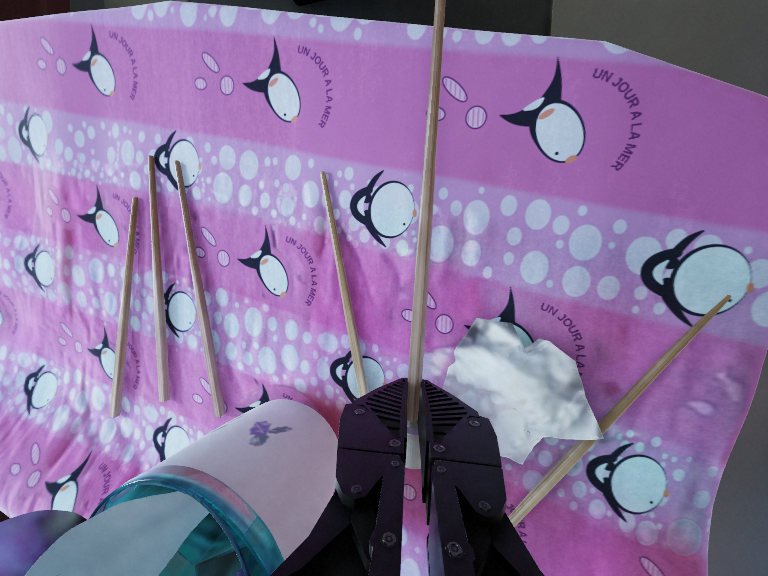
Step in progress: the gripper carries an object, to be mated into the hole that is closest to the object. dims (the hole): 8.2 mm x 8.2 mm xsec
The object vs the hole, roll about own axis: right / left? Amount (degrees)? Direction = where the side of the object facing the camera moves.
Can't tell exactly from this view: probably between 29 deg left and 6 deg right. A closer look or another angle would help.
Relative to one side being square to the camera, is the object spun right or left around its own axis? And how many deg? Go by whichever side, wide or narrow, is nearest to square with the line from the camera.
Hard to tell from this view: somewhere between 32 deg left and 3 deg right. I'd look again from closer, or from another side.
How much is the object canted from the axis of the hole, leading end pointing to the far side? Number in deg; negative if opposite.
1
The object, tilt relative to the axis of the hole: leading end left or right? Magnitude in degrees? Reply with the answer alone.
Left, 1 deg
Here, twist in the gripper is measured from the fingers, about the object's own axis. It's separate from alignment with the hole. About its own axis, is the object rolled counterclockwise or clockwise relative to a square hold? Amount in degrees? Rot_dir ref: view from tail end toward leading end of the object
Hard to tell from this view: somewhere between 43 deg clockwise and 9 deg clockwise. A closer look or another angle would help.
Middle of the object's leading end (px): [412, 421]
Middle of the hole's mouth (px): [414, 424]
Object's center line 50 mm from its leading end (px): [417, 343]
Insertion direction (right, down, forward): [-0.03, 0.99, 0.13]
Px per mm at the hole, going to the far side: 1.0
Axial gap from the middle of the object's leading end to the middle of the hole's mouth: 0.29 cm
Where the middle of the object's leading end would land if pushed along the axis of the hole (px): [411, 425]
